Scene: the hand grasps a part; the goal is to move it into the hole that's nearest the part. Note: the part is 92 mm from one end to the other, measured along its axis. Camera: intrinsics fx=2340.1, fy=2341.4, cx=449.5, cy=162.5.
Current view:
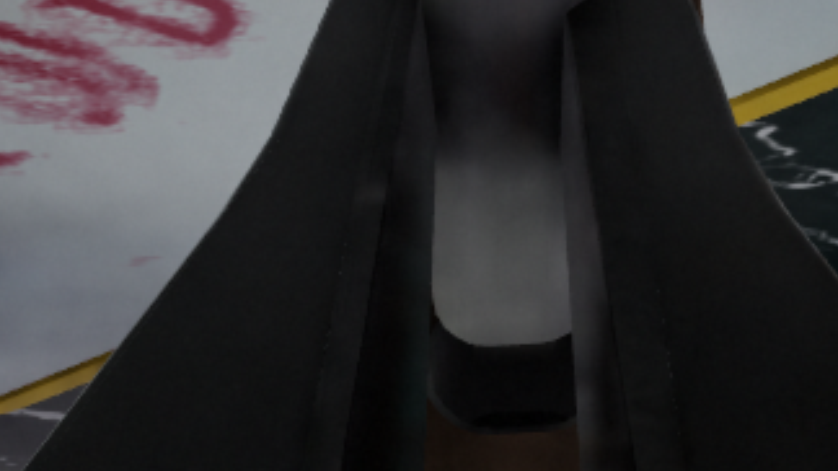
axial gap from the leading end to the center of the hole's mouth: 1 mm
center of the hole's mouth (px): [516, 363]
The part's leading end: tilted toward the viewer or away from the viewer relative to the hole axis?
toward
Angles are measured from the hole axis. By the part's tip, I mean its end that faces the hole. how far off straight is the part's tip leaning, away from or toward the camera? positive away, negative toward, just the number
-12°
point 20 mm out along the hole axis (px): [514, 290]
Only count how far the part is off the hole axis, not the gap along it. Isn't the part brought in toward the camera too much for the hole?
No
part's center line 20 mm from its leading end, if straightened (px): [508, 219]
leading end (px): [511, 299]
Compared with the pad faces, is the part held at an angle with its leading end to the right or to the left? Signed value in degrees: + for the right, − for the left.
0
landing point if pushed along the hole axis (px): [511, 303]
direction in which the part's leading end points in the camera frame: [0.04, 0.54, 0.84]
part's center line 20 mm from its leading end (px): [506, 173]
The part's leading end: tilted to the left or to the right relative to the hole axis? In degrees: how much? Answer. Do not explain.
0 degrees
